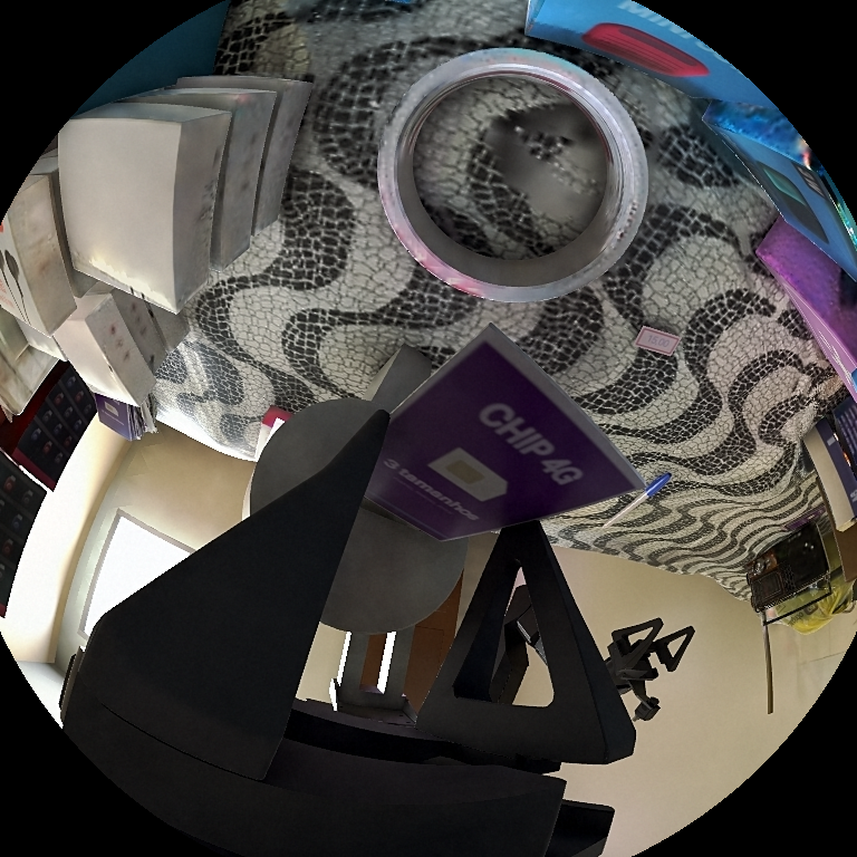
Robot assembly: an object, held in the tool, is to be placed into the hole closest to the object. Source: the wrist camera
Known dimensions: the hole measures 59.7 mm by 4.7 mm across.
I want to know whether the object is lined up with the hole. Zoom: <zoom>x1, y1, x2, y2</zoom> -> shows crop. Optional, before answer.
<zoom>240, 310, 660, 730</zoom>
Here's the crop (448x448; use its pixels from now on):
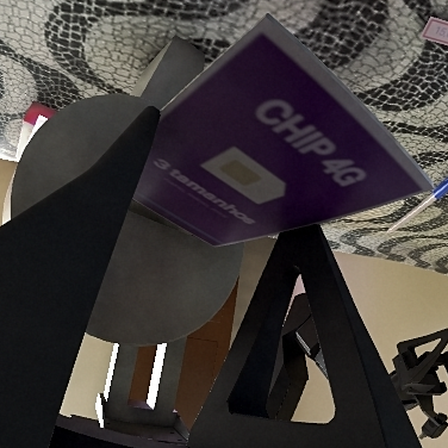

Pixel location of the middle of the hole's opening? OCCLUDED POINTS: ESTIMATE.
(146, 211)

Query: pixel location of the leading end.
(158, 212)

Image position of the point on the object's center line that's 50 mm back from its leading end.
(240, 177)

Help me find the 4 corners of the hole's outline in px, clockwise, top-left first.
(80, 176), (206, 230), (204, 240), (76, 187)

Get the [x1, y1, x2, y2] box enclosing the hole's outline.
[76, 176, 206, 240]

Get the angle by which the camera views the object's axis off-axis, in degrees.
28.1°

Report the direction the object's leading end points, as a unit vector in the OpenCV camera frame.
[-0.54, 0.38, 0.75]

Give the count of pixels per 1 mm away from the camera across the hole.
2.1

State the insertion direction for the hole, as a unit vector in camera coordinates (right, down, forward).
[-0.58, 0.41, 0.71]

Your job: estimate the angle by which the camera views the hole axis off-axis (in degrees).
30.2°

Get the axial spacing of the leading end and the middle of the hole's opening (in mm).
7.9 mm

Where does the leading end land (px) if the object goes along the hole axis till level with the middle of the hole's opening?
(149, 216)

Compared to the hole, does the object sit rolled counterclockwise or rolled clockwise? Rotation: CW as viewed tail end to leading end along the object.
clockwise

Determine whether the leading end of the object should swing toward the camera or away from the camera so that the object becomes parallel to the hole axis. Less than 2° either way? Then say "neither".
toward

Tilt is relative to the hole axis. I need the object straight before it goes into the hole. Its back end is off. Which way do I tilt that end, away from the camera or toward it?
Away from the camera.

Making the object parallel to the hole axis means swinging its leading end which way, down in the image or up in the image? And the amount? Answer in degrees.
down, 0.6°

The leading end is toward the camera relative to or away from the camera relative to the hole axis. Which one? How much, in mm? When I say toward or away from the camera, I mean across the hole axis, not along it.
away, 0.3 mm

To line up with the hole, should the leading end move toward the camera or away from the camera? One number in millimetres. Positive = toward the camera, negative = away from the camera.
0.3
